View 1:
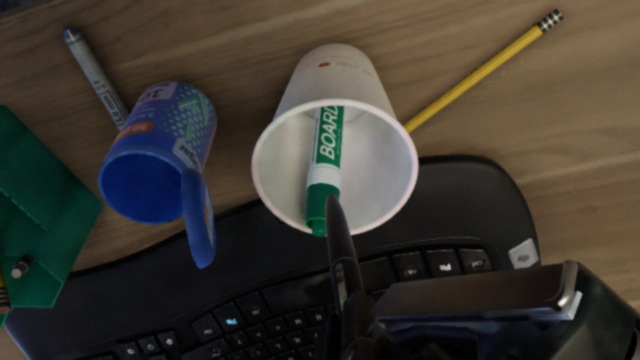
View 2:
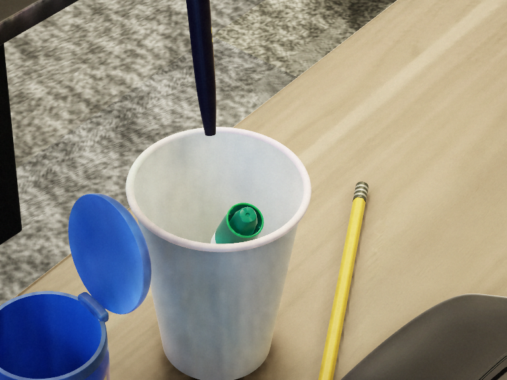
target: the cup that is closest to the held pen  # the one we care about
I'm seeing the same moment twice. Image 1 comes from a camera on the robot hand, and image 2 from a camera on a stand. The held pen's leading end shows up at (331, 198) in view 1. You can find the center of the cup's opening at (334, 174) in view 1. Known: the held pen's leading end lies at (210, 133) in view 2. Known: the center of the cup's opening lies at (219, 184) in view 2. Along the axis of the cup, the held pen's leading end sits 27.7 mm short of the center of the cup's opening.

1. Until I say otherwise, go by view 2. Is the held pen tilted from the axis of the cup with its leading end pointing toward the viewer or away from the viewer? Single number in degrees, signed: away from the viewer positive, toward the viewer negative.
-15
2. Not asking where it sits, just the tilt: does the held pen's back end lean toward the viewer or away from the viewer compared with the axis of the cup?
Away
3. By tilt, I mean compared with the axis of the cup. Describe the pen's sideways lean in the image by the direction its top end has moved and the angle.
Left, 6°
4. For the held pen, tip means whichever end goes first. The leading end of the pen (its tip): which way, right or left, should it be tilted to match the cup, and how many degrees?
Left, 6°
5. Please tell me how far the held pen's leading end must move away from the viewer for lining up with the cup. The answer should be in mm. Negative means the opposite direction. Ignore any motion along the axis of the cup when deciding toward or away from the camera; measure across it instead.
-3.8
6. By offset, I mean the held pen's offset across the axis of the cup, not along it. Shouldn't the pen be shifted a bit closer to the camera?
Yes
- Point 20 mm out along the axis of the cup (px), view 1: (334, 197)
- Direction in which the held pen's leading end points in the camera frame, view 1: [-0.05, -0.35, 0.94]
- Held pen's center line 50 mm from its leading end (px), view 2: (200, 32)
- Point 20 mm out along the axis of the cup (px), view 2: (220, 151)
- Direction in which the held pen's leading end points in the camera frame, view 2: [0.07, 0.90, 0.43]
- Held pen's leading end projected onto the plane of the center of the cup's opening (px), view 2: (209, 179)
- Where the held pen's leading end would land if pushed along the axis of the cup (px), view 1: (331, 165)
